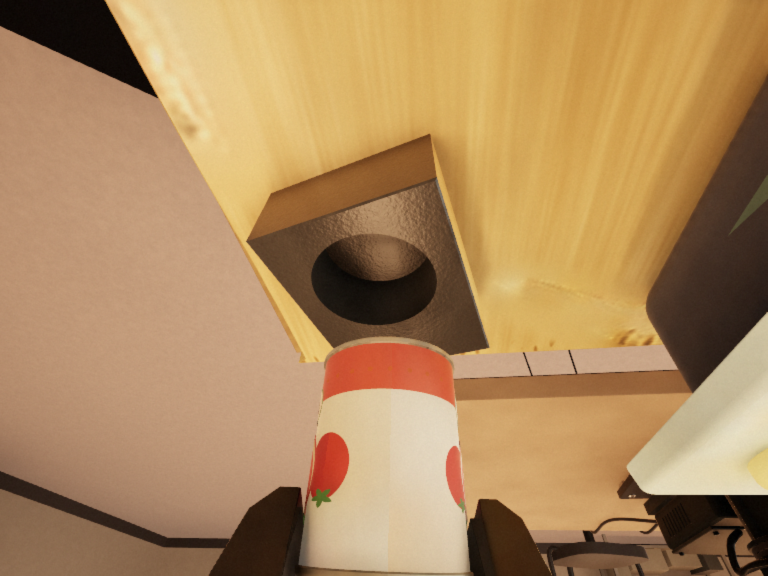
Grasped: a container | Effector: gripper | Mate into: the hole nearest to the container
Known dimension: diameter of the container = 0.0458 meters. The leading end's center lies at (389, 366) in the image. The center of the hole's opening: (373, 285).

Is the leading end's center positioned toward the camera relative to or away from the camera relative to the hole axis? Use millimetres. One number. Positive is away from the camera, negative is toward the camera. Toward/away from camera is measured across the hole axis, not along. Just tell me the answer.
14.5
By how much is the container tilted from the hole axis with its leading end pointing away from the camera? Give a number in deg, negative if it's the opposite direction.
-9.1
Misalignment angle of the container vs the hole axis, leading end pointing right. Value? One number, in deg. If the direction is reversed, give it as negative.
-0.5
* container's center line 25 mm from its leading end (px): (387, 440)
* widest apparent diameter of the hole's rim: 126 px
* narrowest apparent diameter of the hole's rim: 90 px
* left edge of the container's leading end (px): (324, 363)
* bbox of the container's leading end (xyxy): [324, 335, 453, 389]
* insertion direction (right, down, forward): [0.04, -0.70, 0.71]
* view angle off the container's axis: 66.1°
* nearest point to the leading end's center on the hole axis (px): (369, 340)
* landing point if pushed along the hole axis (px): (390, 311)
